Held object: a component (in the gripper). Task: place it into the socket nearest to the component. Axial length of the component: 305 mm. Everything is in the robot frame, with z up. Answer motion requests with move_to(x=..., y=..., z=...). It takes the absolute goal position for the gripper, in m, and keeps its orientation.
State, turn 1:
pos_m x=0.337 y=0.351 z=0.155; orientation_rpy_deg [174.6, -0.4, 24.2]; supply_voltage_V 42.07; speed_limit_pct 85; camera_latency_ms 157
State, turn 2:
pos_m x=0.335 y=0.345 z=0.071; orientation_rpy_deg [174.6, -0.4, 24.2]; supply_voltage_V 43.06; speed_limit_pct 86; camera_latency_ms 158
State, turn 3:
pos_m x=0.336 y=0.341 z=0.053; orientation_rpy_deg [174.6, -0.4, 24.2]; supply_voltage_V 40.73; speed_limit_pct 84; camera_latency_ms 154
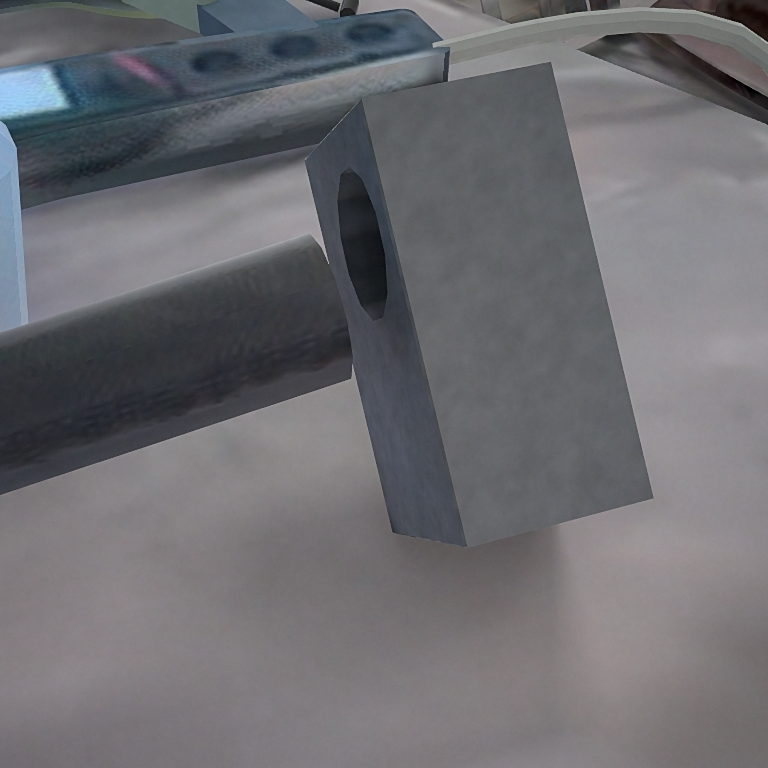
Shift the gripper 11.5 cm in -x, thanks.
move_to(x=0.221, y=0.341, z=0.053)
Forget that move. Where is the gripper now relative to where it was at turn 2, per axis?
x=0.001 y=-0.004 z=-0.018
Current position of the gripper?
x=0.336 y=0.341 z=0.053
